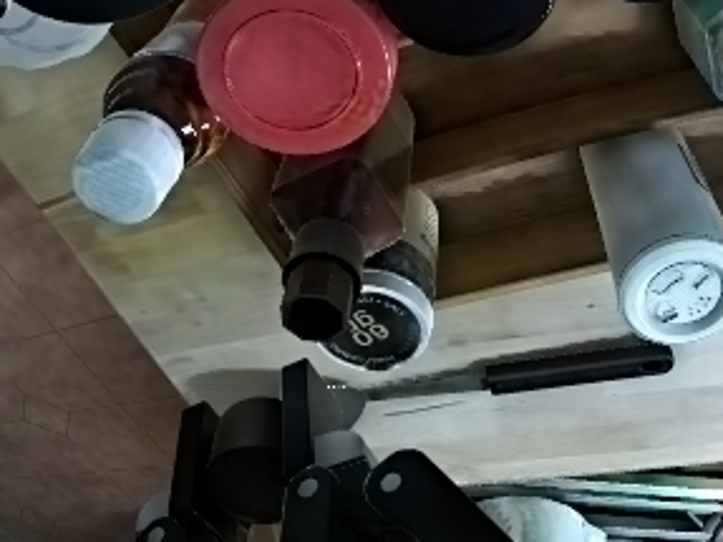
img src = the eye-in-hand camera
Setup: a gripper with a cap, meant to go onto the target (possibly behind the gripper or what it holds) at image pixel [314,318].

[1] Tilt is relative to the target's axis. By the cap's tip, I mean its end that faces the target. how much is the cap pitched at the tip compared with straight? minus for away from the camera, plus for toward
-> -16°
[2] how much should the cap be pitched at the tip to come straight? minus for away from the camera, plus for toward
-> +16°
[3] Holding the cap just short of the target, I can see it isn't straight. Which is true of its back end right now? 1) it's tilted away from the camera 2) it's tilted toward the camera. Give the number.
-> 2
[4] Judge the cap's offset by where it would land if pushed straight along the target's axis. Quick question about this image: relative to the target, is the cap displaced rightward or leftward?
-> It's displaced leftward.
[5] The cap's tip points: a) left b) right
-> a
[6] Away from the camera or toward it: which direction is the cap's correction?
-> Toward the camera.
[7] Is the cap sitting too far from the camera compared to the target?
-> Yes
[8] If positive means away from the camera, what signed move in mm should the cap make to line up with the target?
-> -3.0 mm
